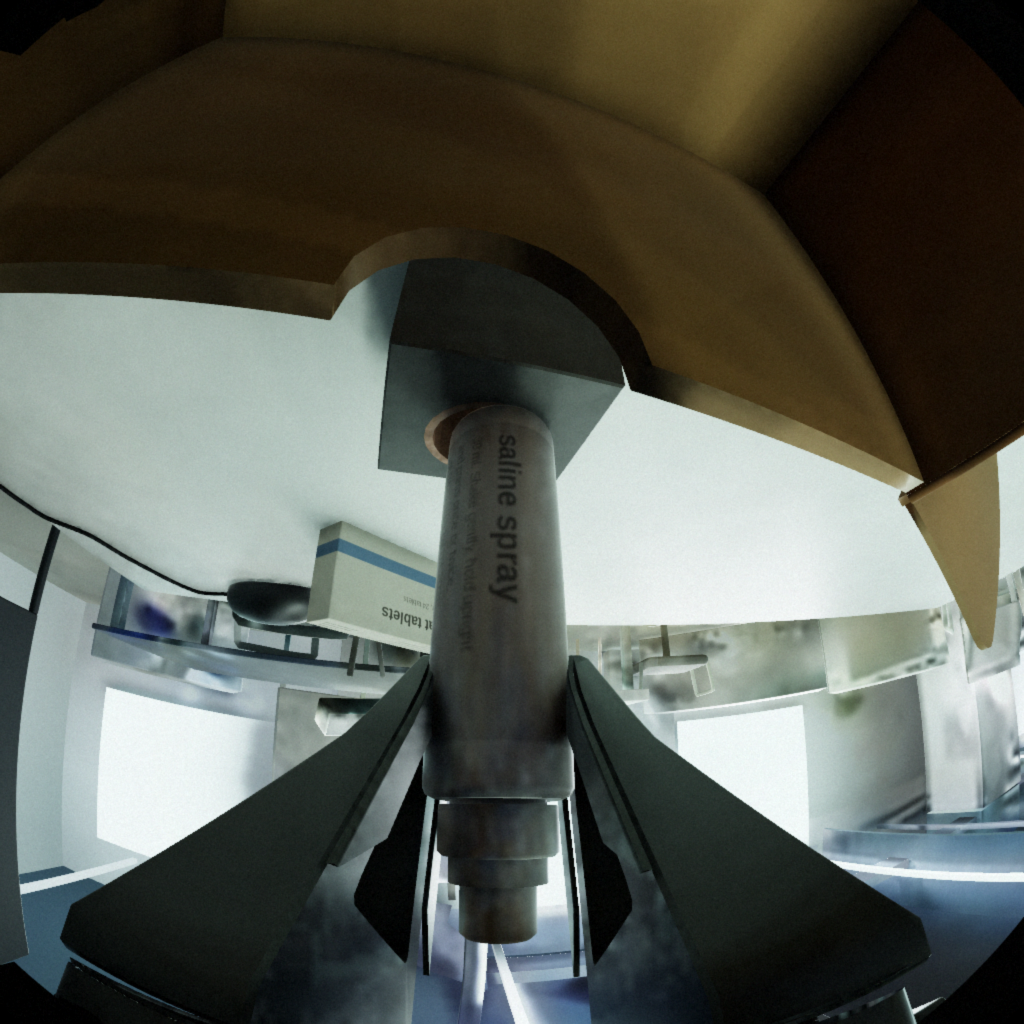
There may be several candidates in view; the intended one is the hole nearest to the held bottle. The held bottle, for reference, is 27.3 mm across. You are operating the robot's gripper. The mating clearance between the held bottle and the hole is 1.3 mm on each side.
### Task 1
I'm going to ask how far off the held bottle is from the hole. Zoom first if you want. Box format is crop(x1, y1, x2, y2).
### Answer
crop(260, 360, 840, 940)
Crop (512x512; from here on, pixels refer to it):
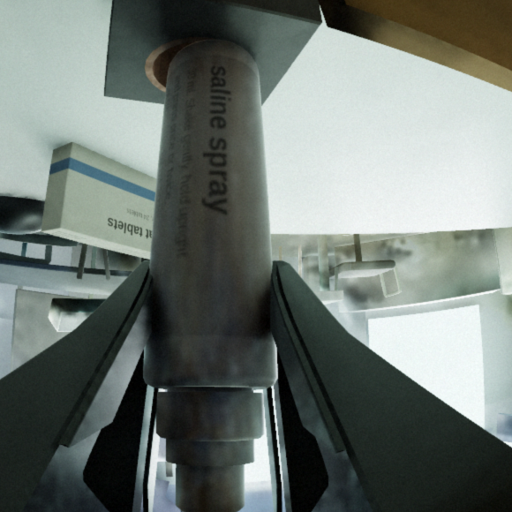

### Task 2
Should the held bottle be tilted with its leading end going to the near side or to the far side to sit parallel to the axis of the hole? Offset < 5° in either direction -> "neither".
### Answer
near side

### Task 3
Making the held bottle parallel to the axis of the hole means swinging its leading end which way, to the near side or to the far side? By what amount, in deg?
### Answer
11° to the near side

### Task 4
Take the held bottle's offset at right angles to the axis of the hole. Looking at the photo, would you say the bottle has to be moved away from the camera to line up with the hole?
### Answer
Yes

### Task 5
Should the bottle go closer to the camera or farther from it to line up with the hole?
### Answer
Farther
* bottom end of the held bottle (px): (213, 70)
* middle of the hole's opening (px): (199, 71)
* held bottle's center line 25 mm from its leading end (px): (212, 135)
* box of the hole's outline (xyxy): [152, 42, 247, 96]
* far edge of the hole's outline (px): (199, 96)
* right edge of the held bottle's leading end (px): (256, 71)
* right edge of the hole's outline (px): (247, 73)
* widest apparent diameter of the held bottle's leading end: 87 px
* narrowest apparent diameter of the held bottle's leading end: 62 px
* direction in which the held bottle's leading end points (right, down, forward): [0.00, -0.80, 0.60]
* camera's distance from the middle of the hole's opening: 13.7 cm
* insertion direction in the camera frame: [0.00, -0.90, 0.44]
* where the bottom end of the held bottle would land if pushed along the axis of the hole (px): (213, 64)
